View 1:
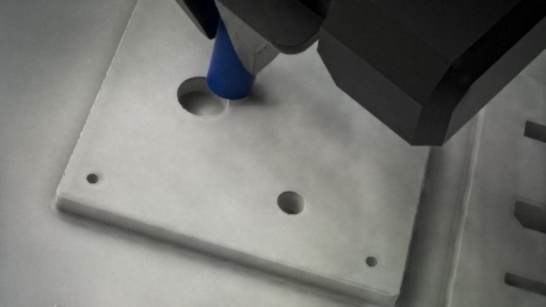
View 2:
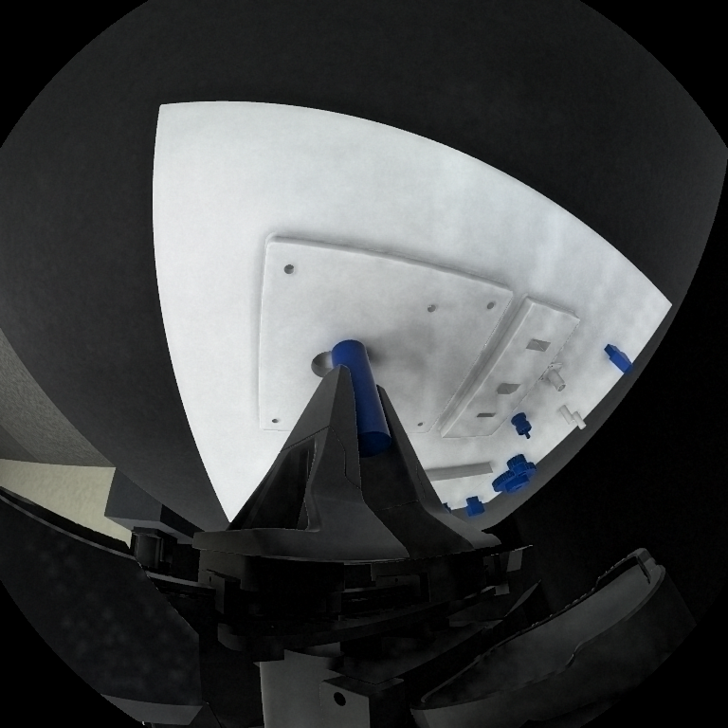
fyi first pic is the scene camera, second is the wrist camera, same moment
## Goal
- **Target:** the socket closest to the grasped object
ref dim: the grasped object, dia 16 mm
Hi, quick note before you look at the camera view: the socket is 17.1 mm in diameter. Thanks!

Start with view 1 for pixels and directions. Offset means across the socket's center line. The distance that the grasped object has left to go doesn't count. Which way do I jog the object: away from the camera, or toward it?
toward
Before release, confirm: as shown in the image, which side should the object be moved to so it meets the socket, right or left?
Left
